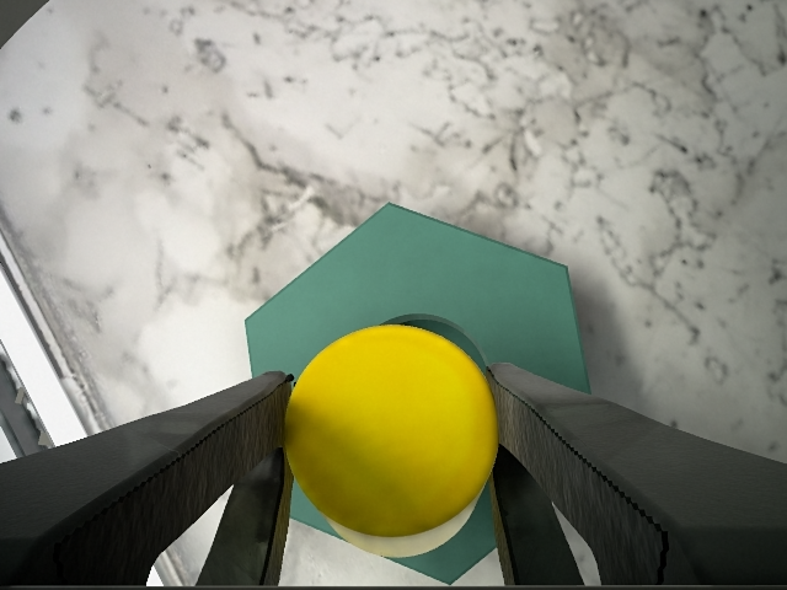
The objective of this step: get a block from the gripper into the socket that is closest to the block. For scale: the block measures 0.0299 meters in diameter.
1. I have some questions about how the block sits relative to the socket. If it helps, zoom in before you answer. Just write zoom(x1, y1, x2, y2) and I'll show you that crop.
zoom(170, 180, 580, 590)
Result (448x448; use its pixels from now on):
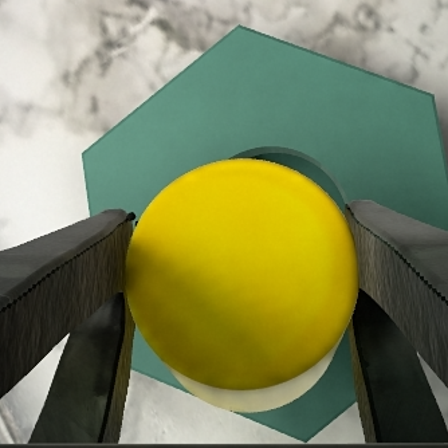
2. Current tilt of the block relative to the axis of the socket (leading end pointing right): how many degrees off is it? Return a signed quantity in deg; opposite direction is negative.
-3
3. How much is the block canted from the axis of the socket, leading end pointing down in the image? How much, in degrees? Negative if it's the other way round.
20
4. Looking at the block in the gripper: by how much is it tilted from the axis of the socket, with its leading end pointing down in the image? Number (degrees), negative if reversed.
20
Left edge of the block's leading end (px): x=156, y=313
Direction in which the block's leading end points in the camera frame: [0.03, 0.43, 0.90]
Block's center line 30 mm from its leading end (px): x=241, y=266
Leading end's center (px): x=248, y=315
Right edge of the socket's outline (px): x=353, y=227
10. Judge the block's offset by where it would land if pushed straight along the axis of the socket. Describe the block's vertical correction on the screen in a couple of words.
Move it up
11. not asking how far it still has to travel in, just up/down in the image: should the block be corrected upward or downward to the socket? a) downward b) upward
b
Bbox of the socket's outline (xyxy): [190, 146, 353, 309]
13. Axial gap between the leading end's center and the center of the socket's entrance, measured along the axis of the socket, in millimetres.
Can't tell exactly when looking along the axis: probably 20 to 36 mm. A look from the side would help.
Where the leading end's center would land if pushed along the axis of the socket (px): x=257, y=298
